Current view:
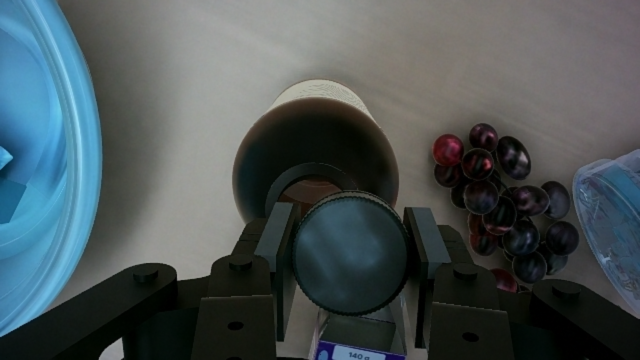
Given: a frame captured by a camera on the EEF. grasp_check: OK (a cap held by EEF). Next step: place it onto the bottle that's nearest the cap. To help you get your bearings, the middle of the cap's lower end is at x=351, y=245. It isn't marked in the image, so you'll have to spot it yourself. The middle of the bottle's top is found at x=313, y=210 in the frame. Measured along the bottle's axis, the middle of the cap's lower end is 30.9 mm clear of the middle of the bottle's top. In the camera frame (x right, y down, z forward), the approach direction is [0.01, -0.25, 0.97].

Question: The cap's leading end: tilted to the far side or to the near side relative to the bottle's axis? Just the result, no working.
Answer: Far side
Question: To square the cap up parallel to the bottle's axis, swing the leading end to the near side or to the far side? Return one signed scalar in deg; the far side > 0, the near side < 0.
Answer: -12
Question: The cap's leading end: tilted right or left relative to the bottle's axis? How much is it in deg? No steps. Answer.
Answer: 2° right
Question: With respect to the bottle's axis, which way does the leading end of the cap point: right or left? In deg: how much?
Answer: 2° right
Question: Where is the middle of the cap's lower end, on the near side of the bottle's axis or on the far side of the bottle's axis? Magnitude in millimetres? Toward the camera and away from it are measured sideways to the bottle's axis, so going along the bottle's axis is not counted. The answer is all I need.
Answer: 0.7 mm to the far side
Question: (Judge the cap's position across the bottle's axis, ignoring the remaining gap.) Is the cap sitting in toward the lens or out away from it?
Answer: out
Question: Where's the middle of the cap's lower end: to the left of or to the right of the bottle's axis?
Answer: Right
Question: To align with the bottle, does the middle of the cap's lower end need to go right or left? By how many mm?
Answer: 10.8 mm left
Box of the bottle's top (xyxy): [265, 163, 362, 255]
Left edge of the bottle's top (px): x=264, y=212
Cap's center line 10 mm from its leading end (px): x=351, y=252
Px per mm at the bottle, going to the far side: 2.9
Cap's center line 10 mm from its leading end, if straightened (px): x=353, y=260
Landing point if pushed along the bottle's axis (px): x=346, y=211
